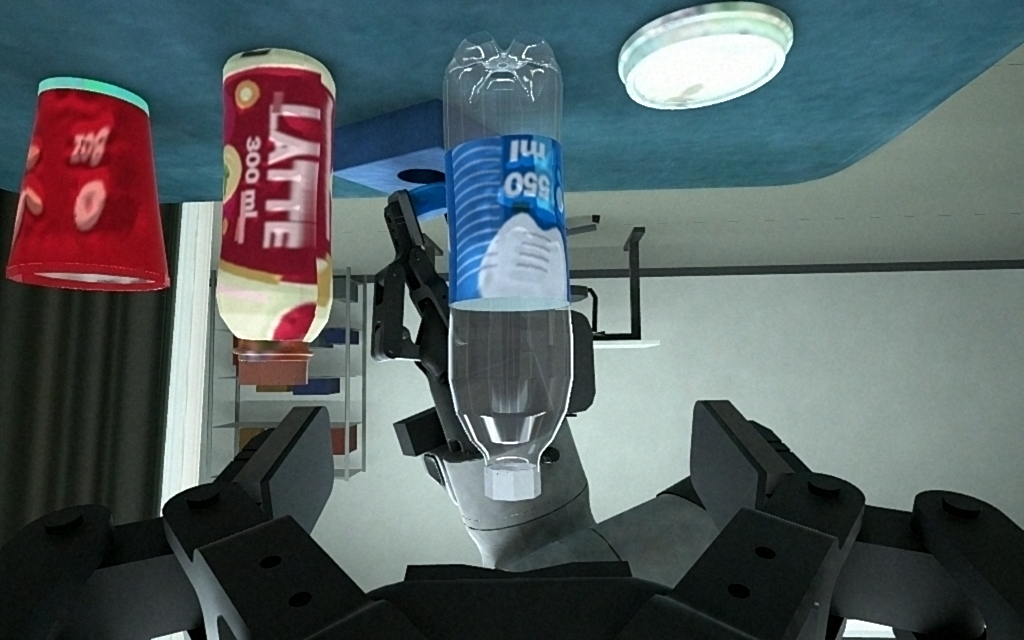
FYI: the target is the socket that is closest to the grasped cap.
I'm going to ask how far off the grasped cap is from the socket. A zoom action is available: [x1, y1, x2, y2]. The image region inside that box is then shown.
[380, 150, 480, 250]
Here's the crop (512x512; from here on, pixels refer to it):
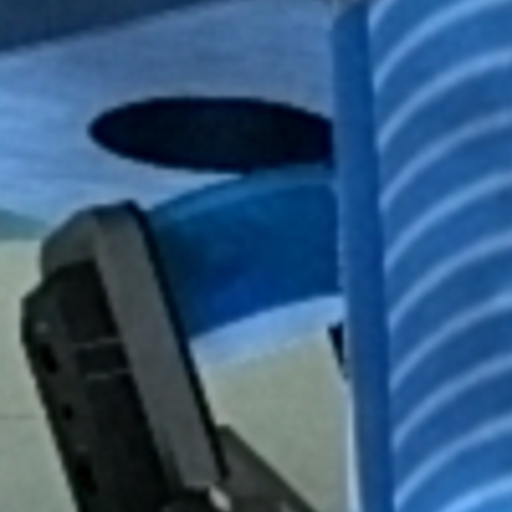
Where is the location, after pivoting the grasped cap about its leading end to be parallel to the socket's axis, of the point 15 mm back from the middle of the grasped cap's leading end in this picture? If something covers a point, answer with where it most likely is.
(218, 320)
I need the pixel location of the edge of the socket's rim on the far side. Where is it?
(218, 173)
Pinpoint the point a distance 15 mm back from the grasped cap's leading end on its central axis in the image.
(255, 316)
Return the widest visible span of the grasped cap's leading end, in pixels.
250 px
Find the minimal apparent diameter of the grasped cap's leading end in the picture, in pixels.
61 px
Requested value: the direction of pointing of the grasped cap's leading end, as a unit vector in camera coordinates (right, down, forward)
[-0.33, -0.95, 0.00]
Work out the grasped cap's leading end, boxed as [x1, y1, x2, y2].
[98, 158, 336, 254]
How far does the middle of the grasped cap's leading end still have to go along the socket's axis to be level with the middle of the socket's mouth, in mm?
10.4 mm
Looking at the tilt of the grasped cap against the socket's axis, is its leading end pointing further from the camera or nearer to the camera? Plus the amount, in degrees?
Nearer, 2°
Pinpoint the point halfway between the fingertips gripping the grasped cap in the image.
(231, 246)
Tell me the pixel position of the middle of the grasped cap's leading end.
(217, 207)
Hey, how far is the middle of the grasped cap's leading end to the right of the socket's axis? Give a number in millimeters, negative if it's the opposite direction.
-0.1
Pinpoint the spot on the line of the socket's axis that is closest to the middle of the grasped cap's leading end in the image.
(218, 213)
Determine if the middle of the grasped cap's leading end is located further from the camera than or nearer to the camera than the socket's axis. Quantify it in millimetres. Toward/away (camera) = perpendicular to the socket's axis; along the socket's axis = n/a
Hard to tell from this view: somewhere between 6.0 mm nearer and 3.0 mm further. A closer look or another angle would help.
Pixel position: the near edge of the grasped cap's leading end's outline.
(219, 173)
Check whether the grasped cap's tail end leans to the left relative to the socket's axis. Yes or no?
No
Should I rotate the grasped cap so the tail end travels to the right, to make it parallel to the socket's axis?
No
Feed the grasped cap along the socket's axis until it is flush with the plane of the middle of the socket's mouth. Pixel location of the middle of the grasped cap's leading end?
(217, 129)
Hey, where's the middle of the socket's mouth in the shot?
(218, 136)
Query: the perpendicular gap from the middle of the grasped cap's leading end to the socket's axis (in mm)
2.9 mm
